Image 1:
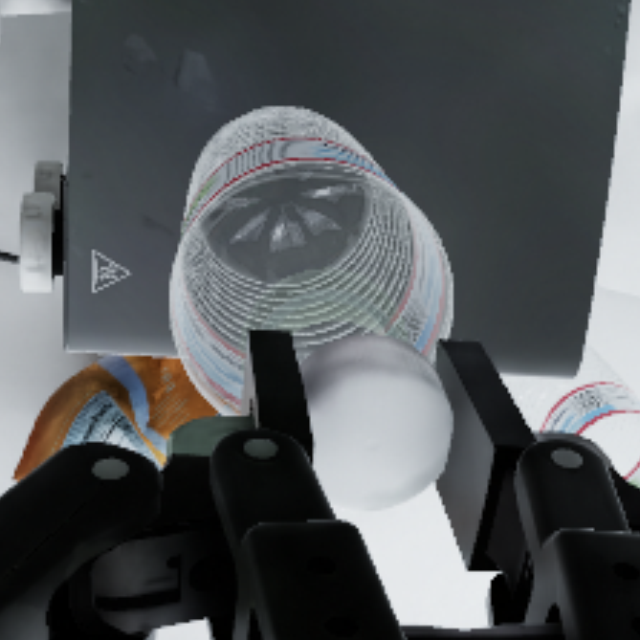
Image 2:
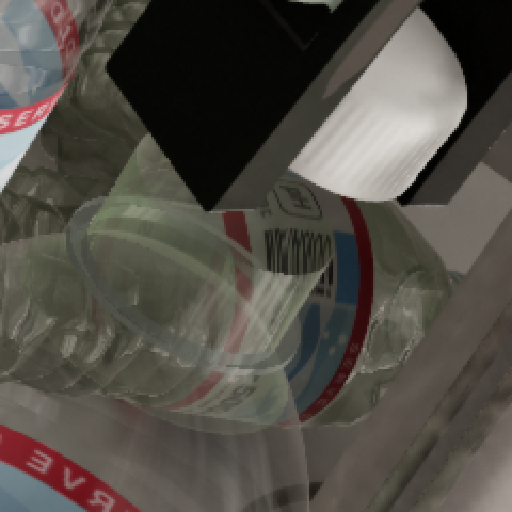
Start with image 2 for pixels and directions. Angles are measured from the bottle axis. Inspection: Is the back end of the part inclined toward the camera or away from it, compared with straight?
The back end is inclined 2° toward the camera.
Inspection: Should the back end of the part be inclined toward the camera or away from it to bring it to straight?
The back end should be inclined 2° away from the camera.
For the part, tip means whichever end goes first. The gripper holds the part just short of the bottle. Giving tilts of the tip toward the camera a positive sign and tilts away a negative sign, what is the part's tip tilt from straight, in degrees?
-2°
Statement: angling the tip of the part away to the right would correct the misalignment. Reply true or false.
true
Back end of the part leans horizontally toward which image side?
Right
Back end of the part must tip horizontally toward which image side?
Left
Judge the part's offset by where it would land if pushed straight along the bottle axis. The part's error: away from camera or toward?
Away from the camera.
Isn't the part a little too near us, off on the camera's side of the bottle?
No
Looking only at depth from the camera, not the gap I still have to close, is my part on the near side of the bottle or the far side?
It's on the far side.
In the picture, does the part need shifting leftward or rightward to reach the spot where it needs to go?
It needs shifting leftward.
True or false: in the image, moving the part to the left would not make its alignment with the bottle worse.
True
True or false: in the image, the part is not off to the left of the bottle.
True
